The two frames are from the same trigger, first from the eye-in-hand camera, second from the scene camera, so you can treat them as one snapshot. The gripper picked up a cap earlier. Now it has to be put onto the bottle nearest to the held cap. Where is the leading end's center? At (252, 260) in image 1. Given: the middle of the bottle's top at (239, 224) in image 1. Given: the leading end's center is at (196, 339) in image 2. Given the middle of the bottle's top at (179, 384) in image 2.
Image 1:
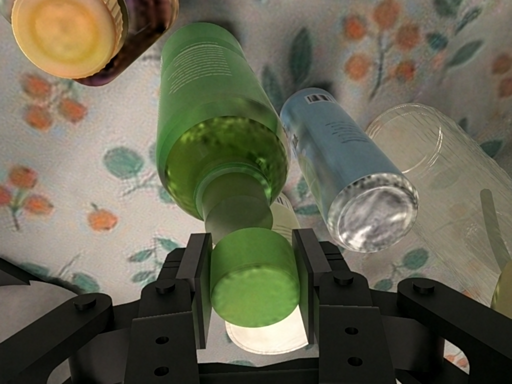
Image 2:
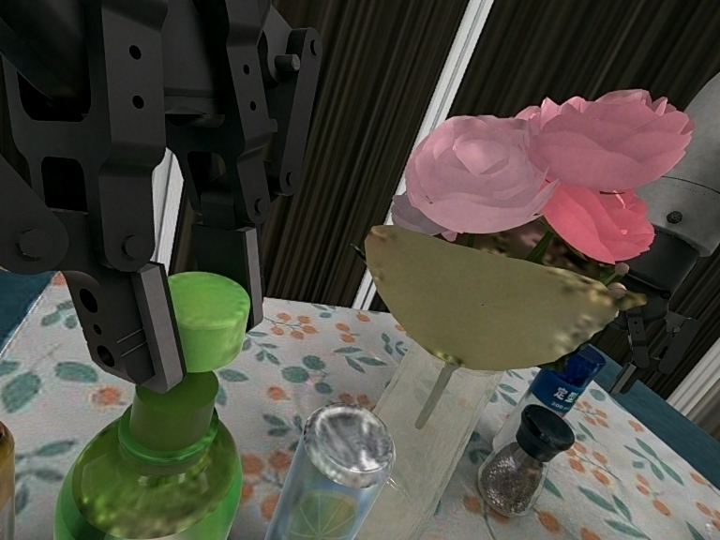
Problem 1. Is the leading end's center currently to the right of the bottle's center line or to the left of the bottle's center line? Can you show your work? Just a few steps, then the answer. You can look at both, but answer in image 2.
Leading end at (196, 339), bottle at (179, 384)
Gap along the axis ≈ 19.1 mm
Pushed straight on, it lands at (187, 383)
Its miss has a component of 8.0 px to the right
Scale that way ≈ 3.15 px/mm
Offset = 8.0 / 3.15 = 2.5 mm
=> right
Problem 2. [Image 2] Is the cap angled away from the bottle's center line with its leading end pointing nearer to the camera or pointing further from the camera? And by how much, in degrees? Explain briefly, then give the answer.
If it were straight, the cap would be seen about 53° from end-on
It's seen about 48° from end-on
Its back end leans 53 - 48 = 5° nearer to the camera, so its leading end points further from the camera
=> further, 5°
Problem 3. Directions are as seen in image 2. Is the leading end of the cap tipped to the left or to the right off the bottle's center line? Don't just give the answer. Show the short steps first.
Leading end at (196, 339)
10 mm back along its center line: (200, 315)
If it were straight, that would be at (202, 314)
The difference has a component of 1.6 px to the left
At about 3.39 px/mm, that's 1.6 / 3.39 = 0.5 mm
Its back end leans asin(0.5 / 10) = 3° that way, so its leading end points to the right
=> right
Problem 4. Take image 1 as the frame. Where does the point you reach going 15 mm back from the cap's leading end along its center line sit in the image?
(255, 292)
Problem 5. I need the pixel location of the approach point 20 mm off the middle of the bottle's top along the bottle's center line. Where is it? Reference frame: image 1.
(247, 259)
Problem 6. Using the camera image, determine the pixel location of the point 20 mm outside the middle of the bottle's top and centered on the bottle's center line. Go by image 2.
(188, 337)
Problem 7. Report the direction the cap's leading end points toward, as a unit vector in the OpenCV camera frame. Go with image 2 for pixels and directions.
[-0.31, 0.84, 0.46]
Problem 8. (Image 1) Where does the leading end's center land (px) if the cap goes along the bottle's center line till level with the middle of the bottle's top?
(244, 227)
